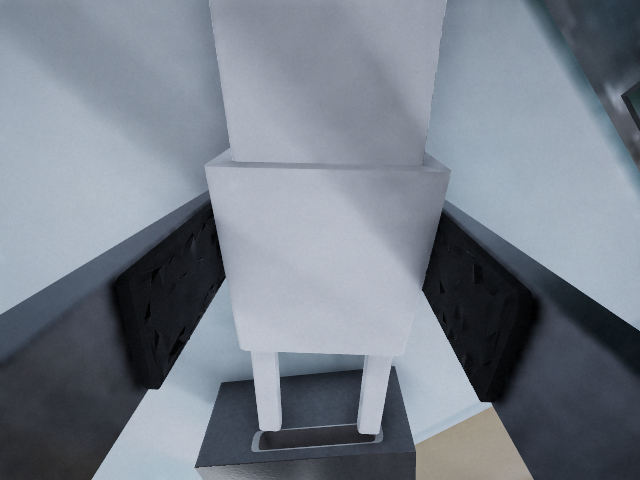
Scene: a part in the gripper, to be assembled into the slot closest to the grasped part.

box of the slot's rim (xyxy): [257, 422, 376, 450]
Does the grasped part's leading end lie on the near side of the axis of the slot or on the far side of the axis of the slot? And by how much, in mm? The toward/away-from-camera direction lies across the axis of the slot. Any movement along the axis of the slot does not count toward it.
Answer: near side, 1.0 mm
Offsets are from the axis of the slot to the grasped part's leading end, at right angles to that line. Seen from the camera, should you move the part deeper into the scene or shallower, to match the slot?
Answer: Deeper
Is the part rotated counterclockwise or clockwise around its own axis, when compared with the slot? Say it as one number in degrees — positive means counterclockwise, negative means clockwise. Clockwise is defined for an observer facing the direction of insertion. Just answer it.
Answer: -1
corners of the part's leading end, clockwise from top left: [261, 416], [377, 419], [380, 434], [258, 431]
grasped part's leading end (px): [319, 425]
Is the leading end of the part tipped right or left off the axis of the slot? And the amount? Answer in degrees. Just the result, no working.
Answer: left, 9°
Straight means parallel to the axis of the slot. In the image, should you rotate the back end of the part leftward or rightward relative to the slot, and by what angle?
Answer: Leftward, 9°
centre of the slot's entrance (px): [316, 436]
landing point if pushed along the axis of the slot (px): [322, 436]
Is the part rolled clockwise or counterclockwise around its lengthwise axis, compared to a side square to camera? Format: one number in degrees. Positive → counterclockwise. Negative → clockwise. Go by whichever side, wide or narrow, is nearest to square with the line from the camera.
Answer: -1
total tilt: 9°
